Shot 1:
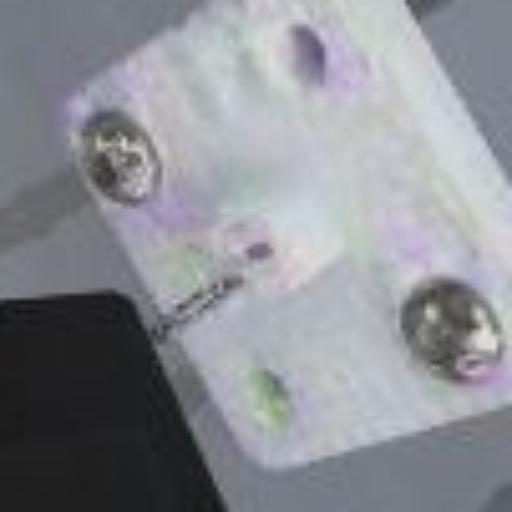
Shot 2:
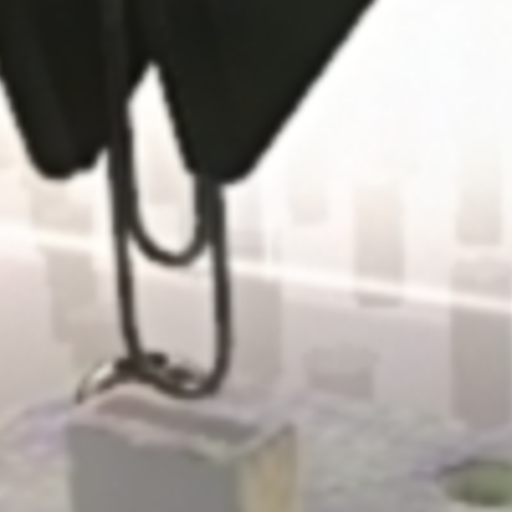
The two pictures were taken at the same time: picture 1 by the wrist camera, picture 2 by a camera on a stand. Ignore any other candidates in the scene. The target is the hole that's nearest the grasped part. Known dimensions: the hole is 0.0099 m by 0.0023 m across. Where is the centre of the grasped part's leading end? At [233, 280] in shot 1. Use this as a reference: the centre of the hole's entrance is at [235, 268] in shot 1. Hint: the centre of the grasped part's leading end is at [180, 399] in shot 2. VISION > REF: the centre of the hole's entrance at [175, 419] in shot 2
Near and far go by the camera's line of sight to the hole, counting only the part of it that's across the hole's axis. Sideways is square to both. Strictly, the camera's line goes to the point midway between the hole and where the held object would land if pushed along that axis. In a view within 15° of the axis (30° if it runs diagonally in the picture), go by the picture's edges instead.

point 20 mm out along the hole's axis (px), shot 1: [63, 389]
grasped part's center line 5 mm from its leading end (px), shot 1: [194, 308]
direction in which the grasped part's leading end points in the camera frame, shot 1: [0.61, -0.37, 0.70]
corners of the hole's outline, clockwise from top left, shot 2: [93, 409], [118, 395], [260, 429], [236, 444]
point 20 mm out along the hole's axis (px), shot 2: [149, 61]
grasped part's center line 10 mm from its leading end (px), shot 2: [167, 228]
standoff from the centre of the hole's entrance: 0.9 mm
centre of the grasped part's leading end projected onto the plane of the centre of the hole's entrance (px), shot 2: [181, 414]
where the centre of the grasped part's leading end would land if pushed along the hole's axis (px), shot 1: [240, 275]
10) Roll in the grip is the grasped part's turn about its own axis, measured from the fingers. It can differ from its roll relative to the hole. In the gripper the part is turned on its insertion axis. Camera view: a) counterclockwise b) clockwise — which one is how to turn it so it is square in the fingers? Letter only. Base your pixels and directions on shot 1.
a
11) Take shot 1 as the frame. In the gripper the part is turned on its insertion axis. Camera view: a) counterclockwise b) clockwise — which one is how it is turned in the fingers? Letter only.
b
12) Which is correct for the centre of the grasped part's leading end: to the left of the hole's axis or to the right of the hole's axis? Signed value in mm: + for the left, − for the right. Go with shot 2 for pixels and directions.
-0.4
